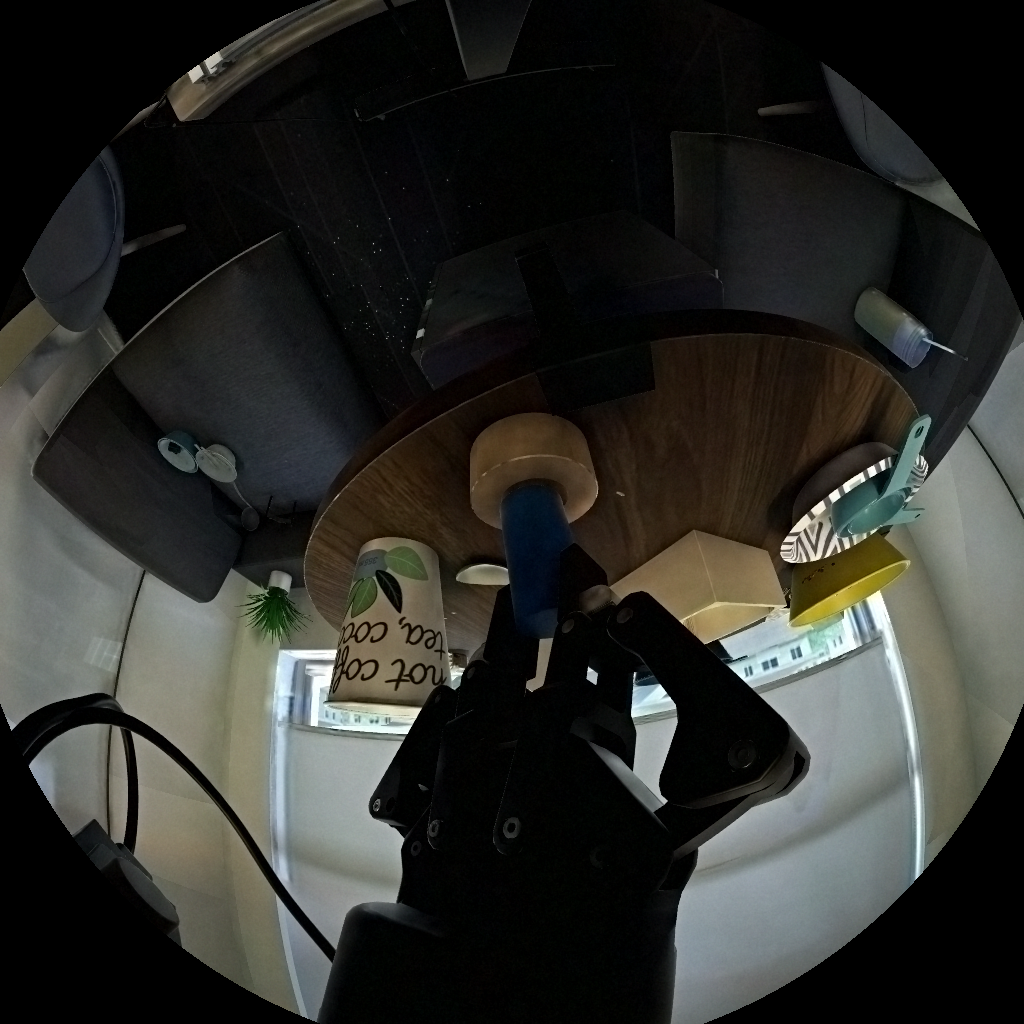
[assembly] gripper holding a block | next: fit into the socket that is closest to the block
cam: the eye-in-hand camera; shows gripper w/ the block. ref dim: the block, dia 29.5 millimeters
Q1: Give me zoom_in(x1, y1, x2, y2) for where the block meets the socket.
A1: zoom_in(400, 440, 660, 700)
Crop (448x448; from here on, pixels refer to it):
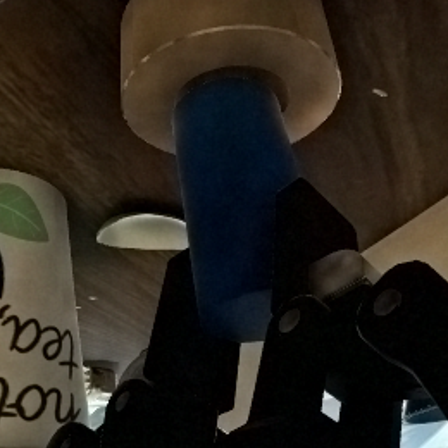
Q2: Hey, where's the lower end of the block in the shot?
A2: (225, 115)
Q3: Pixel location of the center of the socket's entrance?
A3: (232, 102)
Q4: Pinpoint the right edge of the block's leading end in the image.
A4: (278, 105)
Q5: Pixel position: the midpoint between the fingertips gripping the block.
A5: (259, 242)
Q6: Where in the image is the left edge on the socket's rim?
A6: (174, 109)
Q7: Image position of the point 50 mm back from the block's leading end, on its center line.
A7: (259, 279)
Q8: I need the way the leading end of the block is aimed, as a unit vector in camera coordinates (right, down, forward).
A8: [-0.12, -0.75, 0.65]
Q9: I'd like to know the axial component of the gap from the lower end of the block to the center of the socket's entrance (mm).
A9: 3.8 mm
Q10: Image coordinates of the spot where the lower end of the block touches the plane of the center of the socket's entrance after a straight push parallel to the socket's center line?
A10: (224, 103)
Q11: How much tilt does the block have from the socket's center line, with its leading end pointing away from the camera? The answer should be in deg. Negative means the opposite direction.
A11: 6
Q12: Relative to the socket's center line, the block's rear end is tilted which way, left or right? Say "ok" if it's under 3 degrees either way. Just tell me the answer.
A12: right
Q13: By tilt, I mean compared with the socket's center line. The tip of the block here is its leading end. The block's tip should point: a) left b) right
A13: b
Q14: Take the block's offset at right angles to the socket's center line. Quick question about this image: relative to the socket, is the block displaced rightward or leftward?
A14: It's displaced leftward.
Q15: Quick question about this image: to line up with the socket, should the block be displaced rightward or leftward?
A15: It should be displaced rightward.
